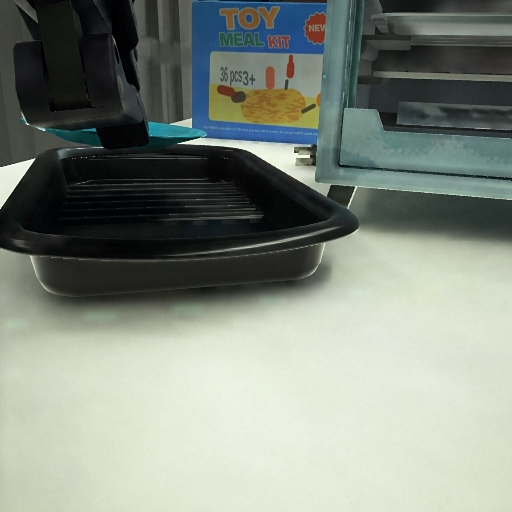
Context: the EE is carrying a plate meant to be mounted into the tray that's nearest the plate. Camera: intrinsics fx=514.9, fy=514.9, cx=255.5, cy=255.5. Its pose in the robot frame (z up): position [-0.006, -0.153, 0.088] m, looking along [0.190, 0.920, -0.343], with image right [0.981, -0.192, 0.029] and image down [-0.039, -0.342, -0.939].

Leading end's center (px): (117, 141)
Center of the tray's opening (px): (165, 175)
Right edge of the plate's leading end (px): (175, 145)
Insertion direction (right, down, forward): [-0.03, 0.94, 0.34]
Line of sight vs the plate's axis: 83.9 deg
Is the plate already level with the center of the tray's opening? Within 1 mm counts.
No
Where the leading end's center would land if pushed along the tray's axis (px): (119, 173)
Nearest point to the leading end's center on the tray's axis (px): (164, 142)
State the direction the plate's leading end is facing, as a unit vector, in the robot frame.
[-0.08, -0.03, -1.00]
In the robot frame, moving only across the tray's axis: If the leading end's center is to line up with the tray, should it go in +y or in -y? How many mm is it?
Hard to tell from this view: probably between 9 mm -y and 4 mm +y. A closer look or another angle would help.
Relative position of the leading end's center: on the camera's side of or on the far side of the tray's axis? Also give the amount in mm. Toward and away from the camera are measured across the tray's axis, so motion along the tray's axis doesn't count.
Unclear from this view: probably between 1 mm to the far side and 13 mm to the far side. I'd look again from closer, or from another side.
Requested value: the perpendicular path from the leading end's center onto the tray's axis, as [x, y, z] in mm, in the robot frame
[26.1, -5.7, 0.0]
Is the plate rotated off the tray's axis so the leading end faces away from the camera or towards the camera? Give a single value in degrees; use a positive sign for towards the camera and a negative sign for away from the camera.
1.7
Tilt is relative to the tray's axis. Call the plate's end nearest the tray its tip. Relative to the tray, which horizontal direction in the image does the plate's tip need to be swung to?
Right
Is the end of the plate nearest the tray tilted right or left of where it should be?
left
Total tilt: 4.7 deg
